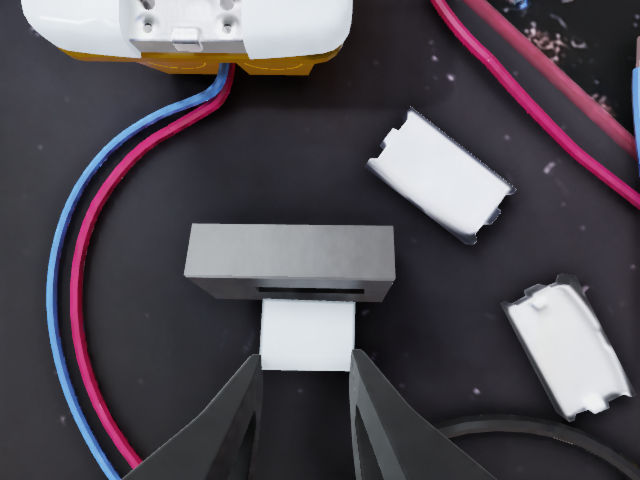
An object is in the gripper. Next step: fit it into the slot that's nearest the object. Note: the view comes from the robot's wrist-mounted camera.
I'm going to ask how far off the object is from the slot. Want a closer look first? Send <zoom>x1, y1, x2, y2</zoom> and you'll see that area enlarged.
<zoom>210, 220, 430, 440</zoom>
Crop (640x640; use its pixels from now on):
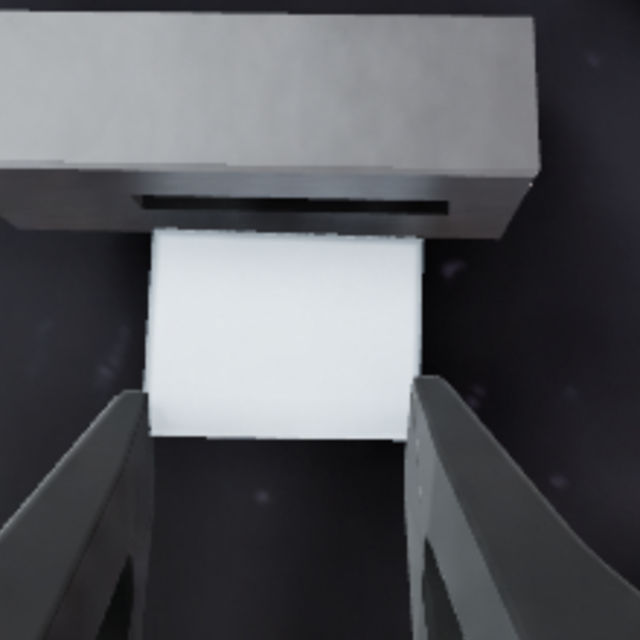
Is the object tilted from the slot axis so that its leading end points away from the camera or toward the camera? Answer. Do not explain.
toward
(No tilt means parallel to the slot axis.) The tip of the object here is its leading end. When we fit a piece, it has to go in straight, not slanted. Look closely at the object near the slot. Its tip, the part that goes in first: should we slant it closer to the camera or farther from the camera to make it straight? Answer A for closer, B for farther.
B
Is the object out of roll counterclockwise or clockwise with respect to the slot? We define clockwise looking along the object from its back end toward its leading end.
clockwise
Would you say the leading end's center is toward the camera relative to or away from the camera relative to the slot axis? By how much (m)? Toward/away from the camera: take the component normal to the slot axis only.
away, 0.006 m
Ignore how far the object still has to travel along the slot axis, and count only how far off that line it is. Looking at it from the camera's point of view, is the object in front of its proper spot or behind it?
behind
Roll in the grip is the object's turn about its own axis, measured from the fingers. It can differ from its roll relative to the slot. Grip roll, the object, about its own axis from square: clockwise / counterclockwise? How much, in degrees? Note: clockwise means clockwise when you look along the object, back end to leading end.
clockwise, 5 degrees
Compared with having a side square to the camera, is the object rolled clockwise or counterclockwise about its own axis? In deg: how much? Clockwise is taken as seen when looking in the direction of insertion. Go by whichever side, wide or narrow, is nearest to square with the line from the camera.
clockwise, 5 degrees
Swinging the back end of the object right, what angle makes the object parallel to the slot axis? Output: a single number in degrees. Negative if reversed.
0
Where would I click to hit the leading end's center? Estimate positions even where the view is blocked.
(288, 233)
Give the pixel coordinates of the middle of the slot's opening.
(292, 205)
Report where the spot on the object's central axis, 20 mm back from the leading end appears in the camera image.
(280, 436)
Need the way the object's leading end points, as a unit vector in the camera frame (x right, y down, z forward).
[0.04, -0.99, 0.14]
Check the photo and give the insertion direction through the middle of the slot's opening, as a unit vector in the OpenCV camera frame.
[0.03, -0.93, 0.36]
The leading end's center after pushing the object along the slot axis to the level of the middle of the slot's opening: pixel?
(289, 218)
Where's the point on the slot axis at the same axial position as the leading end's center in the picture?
(291, 221)
